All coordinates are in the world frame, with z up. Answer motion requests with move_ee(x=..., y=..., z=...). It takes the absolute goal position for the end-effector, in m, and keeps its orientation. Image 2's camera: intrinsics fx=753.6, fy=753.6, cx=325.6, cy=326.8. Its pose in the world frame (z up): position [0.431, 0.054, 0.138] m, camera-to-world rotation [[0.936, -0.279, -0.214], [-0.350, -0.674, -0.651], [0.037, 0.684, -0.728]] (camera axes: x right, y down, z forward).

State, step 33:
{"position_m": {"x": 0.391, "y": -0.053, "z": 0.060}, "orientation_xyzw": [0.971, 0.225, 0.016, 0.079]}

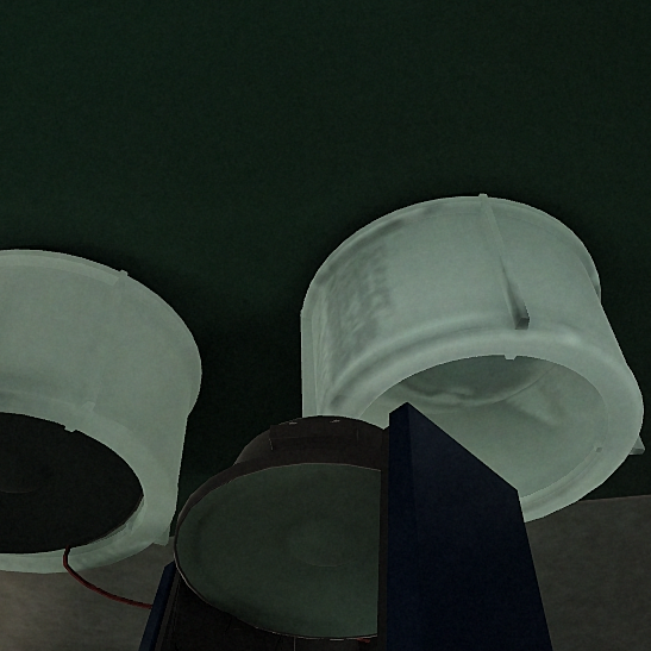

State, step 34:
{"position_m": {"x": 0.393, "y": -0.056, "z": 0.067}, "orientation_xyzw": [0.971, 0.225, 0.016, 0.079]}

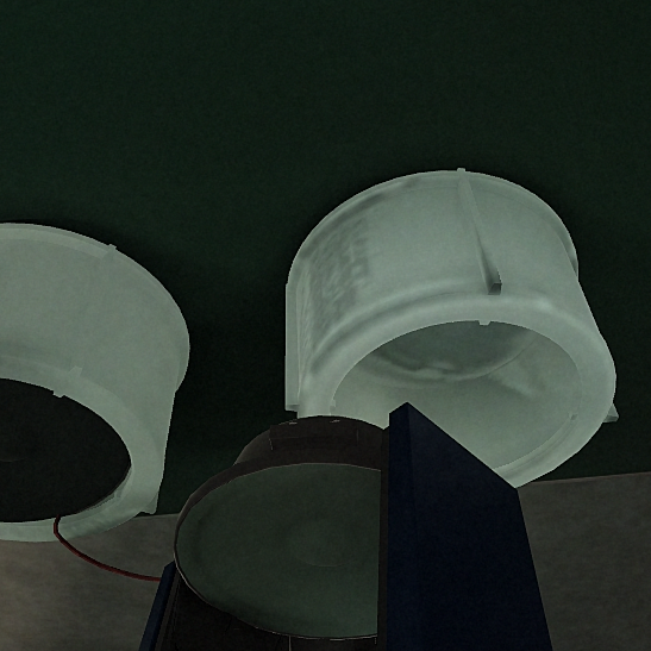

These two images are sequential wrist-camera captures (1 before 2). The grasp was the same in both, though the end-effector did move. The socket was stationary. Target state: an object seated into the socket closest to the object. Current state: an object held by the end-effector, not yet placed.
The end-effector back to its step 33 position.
move_ee(x=0.391, y=-0.053, z=0.060)

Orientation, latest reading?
[0.971, 0.225, 0.016, 0.079]
